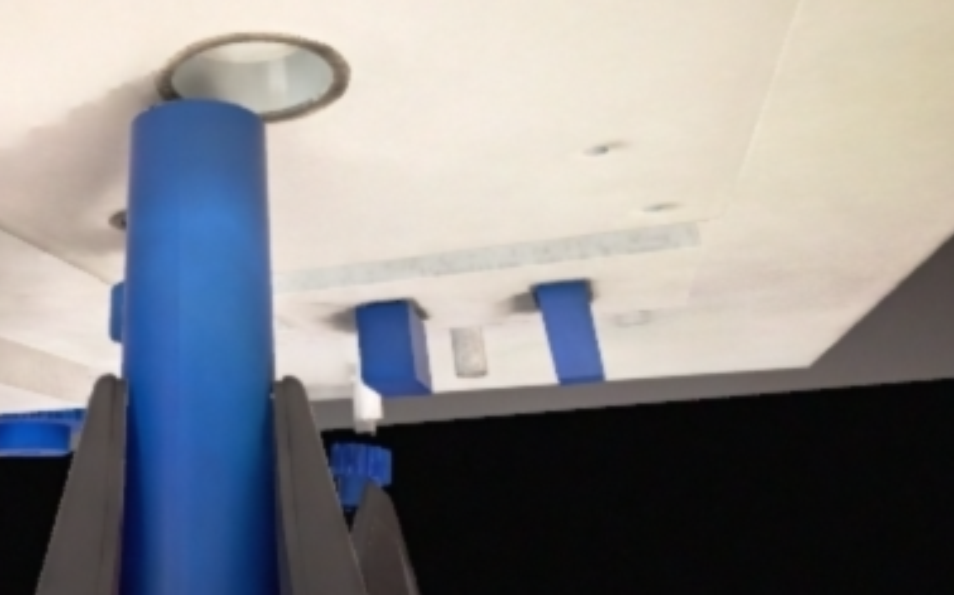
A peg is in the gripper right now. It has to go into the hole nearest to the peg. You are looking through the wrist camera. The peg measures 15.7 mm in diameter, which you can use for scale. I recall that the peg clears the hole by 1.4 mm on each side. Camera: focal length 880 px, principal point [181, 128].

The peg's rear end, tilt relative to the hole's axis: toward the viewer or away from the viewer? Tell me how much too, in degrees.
away, 1°
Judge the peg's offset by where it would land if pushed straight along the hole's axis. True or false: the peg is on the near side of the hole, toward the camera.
False
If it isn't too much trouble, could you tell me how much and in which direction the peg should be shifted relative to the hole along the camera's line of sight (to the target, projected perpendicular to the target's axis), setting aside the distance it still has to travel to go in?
1.4 mm toward the camera
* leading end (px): [197, 126]
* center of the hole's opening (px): [251, 82]
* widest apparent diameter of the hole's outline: 162 px
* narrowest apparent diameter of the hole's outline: 76 px
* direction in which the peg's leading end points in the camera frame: [0.01, -0.91, 0.42]
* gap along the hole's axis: 4.8 mm
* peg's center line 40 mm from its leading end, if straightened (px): [200, 505]
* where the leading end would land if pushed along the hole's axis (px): [197, 89]
